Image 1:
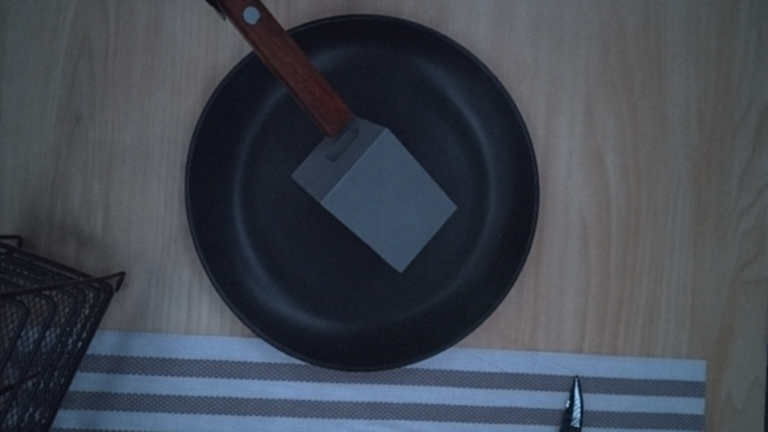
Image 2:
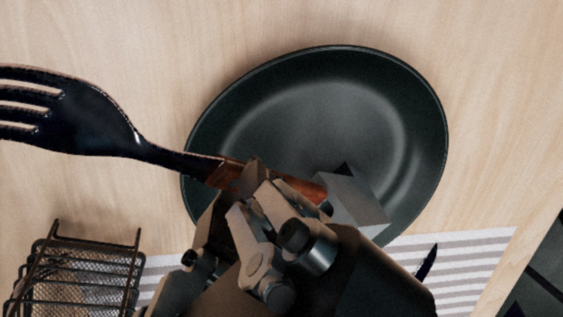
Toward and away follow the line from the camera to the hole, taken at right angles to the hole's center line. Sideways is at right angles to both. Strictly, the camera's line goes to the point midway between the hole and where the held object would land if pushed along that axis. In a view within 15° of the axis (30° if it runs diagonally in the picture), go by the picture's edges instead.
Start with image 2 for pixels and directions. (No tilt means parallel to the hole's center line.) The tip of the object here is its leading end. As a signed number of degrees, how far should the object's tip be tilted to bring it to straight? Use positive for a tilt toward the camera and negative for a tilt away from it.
+1.7°

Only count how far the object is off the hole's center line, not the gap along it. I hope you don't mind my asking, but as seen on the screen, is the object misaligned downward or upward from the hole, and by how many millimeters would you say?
Upward, 10.1 mm

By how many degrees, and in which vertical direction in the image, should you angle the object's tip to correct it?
5.6° up

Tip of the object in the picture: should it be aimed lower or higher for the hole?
higher

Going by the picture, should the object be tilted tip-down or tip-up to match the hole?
tip-up
